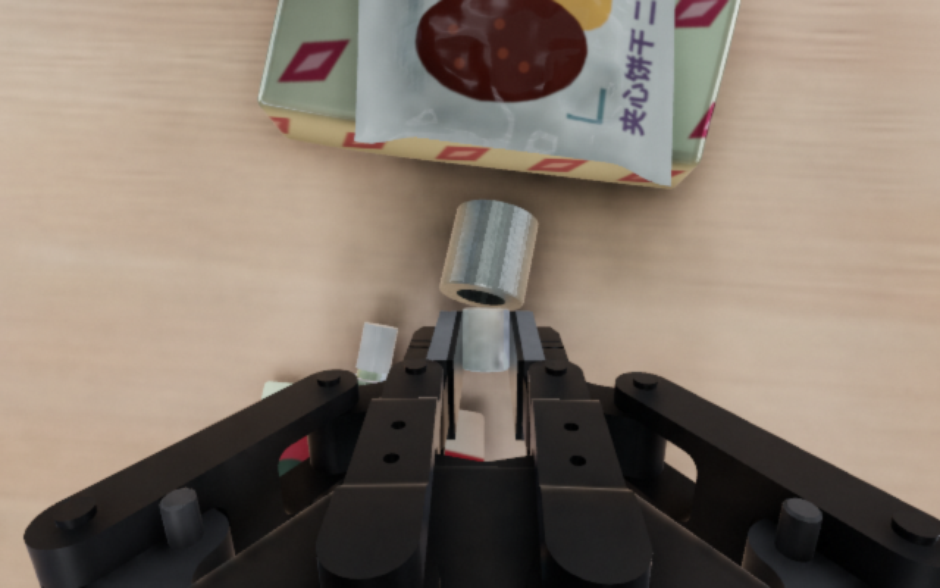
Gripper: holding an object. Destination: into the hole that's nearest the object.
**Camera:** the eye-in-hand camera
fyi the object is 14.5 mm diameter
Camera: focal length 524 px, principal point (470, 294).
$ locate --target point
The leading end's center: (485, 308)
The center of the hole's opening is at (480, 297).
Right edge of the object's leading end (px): (509, 308)
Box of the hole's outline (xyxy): [456, 289, 505, 305]
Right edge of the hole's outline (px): (505, 302)
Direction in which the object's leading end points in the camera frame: [0.01, -1.00, 0.00]
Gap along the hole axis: 3 mm
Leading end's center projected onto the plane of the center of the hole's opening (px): (488, 297)
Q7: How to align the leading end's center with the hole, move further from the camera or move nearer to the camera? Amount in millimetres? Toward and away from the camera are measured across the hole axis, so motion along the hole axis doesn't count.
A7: Further, 2 mm
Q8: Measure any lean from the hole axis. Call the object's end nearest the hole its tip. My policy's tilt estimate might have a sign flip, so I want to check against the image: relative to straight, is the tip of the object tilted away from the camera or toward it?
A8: The tip is tilted toward the camera.
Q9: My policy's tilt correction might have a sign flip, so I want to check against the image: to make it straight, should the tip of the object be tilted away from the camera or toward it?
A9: The tip should be tilted away from the camera.
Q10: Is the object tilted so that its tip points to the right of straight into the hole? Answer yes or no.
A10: no
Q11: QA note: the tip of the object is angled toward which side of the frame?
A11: Left
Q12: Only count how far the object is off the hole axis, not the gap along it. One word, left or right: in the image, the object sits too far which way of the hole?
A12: right
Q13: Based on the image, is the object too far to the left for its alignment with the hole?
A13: No
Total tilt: 19°
